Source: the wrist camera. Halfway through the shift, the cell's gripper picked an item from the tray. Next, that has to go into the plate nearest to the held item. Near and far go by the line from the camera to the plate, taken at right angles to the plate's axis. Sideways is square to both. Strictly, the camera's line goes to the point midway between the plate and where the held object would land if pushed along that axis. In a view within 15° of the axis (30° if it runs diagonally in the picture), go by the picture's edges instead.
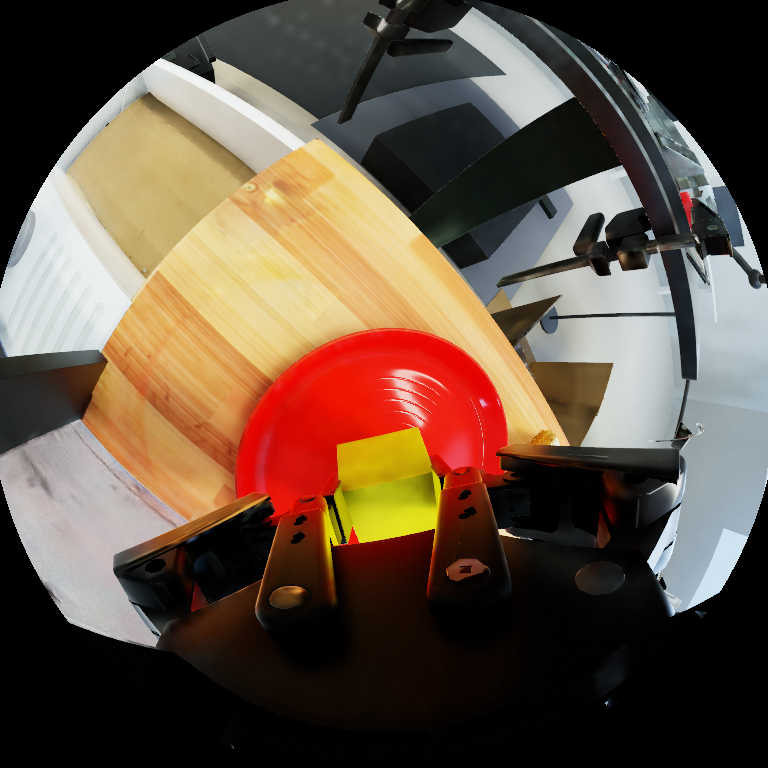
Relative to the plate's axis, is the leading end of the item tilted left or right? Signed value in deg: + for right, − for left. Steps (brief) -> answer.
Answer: Leading end at x=385, y=468
20 mm back along its center line: x=389, y=492
If it were straight, that would be at x=401, y=485
The difference has a component of 13.6 px left
At about 2.23 px/mm, that's 13.6 / 2.23 = 6.1 mm
Its rear end leans asin(6.1 / 20) = 18° that way, so its leading end points right
Answer: 18

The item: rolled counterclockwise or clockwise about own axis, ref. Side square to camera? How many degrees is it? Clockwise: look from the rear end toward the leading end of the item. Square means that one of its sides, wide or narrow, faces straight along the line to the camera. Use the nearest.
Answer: counterclockwise, 3°

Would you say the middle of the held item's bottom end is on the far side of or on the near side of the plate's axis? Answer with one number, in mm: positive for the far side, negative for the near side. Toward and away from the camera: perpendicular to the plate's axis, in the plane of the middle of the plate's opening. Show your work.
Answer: Leading end at x=385, y=468, plate at x=396, y=487
Gap along the axis ≈ 13.5 mm
Pushed straight in, it lands at x=376, y=459
Its miss has a component of 34.2 px to the near side
Scale that way ≈ 1.46 px/mm
Offset = 34.2 / 1.46 = 23.4 mm
Answer: -23.4
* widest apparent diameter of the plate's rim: 282 px
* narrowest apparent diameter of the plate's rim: 242 px
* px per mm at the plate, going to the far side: 1.3
